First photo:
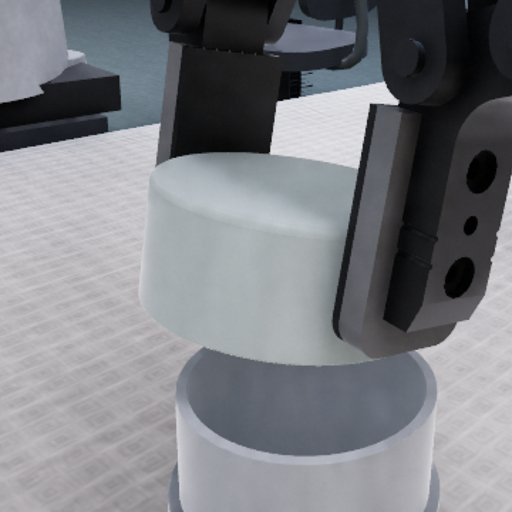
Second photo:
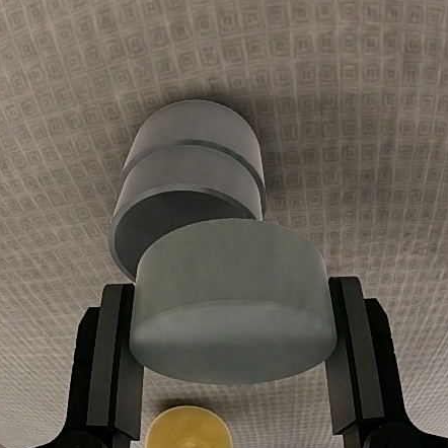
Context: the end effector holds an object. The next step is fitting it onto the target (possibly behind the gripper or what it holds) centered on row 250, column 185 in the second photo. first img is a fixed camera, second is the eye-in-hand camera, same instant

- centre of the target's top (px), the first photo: (308, 380)
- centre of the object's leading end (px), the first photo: (284, 302)
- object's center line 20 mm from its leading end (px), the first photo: (299, 197)
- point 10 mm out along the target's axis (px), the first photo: (309, 329)
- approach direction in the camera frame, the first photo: [-0.05, 0.93, 0.35]
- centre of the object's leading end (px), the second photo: (231, 280)
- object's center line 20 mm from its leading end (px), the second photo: (233, 348)
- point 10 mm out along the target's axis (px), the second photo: (183, 276)
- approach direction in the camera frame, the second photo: [-0.01, -0.79, 0.61]
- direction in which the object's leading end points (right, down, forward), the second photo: [-0.02, -0.88, 0.48]
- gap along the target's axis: 8.6 mm
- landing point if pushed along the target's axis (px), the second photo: (231, 258)
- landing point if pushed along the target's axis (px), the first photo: (283, 343)
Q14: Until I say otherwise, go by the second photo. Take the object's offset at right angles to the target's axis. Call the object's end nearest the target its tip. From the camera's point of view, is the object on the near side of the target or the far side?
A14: The far side.
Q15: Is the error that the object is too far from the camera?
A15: Yes
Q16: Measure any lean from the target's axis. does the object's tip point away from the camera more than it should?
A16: no
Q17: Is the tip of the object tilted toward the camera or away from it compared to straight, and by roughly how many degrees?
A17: Toward the camera, 9°
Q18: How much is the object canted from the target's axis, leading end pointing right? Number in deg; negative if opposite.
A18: -1
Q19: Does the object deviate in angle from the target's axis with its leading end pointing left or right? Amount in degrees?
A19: left, 1°
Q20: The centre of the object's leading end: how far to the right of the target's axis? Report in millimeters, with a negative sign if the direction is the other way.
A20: +13.2
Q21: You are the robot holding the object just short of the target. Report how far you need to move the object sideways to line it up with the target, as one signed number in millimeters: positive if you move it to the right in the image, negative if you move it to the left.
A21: -13.2 mm
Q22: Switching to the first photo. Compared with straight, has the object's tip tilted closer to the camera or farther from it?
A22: Closer to the camera.
